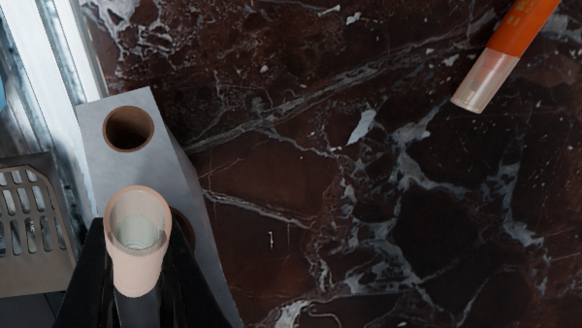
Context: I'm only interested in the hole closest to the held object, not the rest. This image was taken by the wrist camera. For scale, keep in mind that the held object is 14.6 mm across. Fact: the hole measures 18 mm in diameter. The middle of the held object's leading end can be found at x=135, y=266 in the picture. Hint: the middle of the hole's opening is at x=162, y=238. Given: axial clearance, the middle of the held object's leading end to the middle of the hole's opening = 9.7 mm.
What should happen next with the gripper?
Swing the held object's rear end 4° to the left and 5° toward the bottom of the picture, pivoting on its leading end. Move the held object 8.3 mm to the right and 9.2 mm toward the top of the picture. Then guide it straight in.

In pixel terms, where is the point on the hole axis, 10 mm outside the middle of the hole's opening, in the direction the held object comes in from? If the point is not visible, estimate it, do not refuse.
x=162, y=229

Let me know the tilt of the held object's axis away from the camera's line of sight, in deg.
14

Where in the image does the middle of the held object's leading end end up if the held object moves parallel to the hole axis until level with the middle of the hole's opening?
x=136, y=272

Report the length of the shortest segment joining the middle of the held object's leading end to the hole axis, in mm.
12.4
